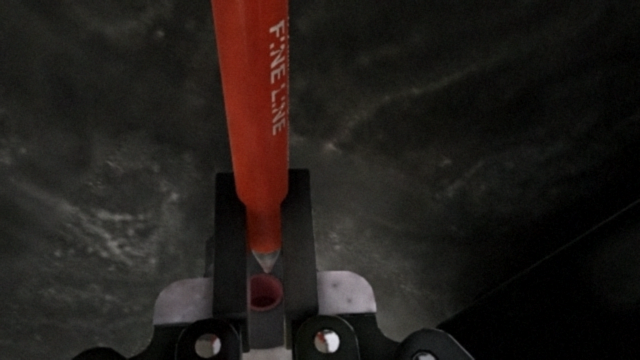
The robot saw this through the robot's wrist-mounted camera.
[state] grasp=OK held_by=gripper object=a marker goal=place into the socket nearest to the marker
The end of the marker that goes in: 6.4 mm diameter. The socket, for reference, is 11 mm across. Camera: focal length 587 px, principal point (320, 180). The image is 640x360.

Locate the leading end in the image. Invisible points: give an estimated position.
(267, 271)

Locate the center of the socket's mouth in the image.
(261, 291)

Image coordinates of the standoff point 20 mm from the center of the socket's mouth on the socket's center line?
(259, 252)

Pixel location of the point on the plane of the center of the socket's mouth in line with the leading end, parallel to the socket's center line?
(268, 291)

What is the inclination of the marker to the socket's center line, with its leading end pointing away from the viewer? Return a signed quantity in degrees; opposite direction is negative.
+8

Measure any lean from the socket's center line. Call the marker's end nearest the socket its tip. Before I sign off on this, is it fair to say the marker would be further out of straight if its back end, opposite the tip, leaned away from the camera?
No

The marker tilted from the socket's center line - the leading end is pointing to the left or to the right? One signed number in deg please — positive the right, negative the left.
+1

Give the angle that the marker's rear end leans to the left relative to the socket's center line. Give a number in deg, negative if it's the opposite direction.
+1
